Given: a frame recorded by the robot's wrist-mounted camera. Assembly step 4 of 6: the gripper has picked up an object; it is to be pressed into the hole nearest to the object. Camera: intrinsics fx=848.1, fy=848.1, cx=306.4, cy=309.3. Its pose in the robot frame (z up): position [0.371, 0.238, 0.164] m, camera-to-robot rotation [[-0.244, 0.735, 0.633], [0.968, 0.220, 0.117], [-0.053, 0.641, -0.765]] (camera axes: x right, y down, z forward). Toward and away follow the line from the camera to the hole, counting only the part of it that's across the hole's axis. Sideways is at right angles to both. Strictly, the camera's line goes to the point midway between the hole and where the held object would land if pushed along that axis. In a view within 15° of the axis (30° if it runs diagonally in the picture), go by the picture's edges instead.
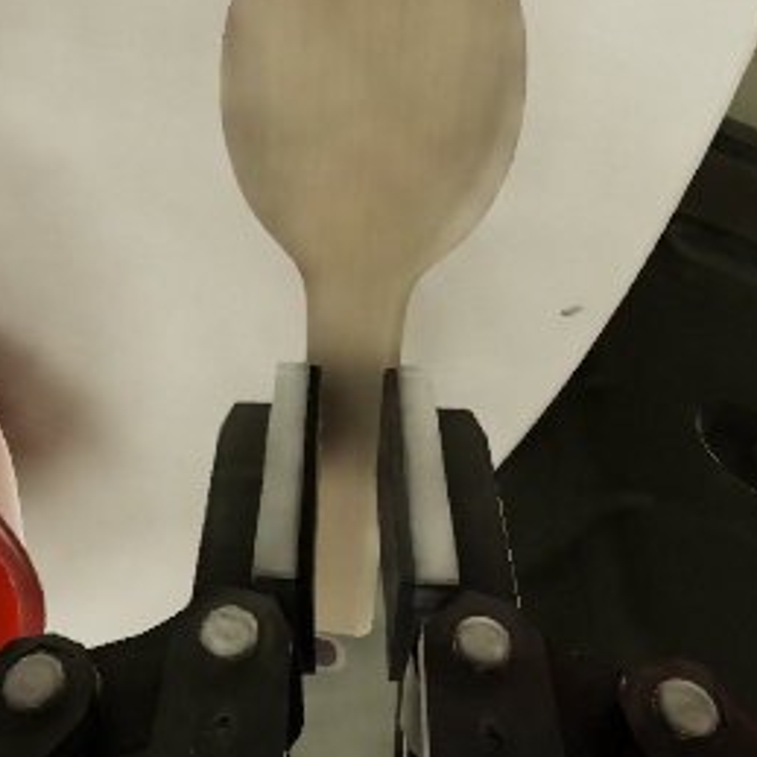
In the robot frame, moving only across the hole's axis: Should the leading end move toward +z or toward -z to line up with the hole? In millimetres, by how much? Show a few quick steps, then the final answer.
Move to the right ≈ -3.4 mm, along [0.00, 0.92, 0.38]
Move further from the camera ≈ 3.6 mm, along [0.00, 0.38, -0.92]
z: -3.4 × 0.38 + 3.6 × -0.92 = -4.6 mm
Final answer: -z, 4.6 mm
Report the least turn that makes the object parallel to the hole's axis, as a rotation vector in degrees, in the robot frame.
[0, 1, -13]
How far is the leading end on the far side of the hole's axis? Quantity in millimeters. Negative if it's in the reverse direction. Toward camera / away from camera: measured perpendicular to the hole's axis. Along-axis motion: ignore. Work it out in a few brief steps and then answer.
Leading end at (334, 624), hole at (303, 647)
Gap along the axis ≈ 18.5 mm
Pushed straight in, it lands at (310, 670)
Its miss has a component of 16.2 px nearer to the camera
Scale that way ≈ 4.48 px/mm
Offset = 16.2 / 4.48 = 3.6 mm
Final answer: -3.6
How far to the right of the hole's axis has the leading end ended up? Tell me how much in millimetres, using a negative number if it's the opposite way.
3.4
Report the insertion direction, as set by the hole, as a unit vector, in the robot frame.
[1.00, 0.00, 0.00]
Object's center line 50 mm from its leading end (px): (345, 447)
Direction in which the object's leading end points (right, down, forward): [-0.01, 0.77, 0.63]
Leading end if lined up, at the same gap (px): (326, 601)
